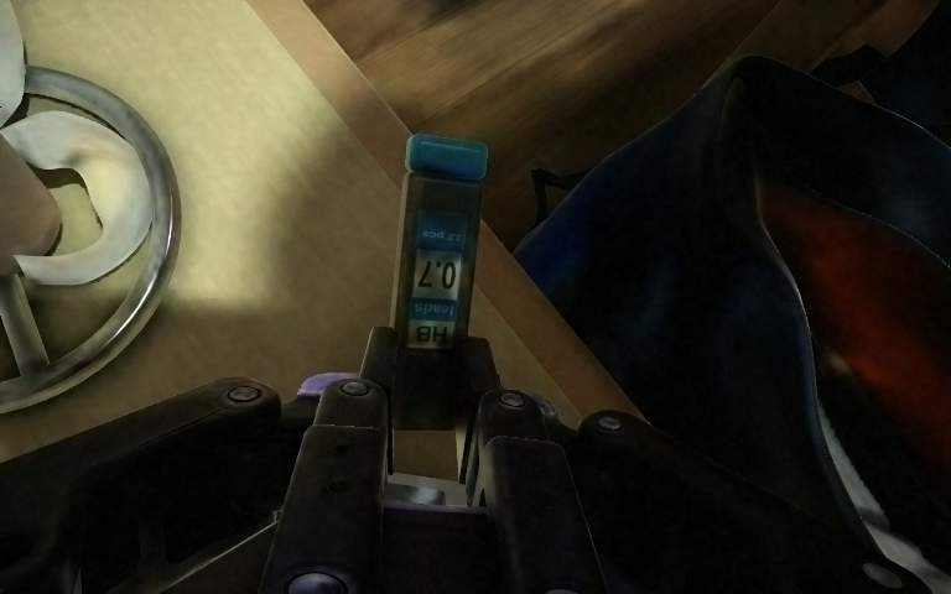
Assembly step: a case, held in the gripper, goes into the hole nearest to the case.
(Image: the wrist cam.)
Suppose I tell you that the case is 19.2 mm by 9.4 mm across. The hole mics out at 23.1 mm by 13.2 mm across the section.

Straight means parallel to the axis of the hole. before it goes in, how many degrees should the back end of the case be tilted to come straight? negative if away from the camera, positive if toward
-2°
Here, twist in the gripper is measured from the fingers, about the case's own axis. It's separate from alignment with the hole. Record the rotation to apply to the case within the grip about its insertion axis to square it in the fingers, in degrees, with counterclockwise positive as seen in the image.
-12°
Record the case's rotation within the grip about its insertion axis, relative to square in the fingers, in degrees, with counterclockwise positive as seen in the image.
+12°
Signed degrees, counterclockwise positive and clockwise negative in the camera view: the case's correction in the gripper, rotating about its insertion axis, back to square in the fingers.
-12°
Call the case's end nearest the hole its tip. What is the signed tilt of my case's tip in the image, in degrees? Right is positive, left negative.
5°
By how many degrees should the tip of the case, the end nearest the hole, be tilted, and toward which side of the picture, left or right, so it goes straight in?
5° to the left
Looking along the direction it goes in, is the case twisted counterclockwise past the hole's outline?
Yes.
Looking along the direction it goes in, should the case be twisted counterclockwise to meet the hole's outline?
No.
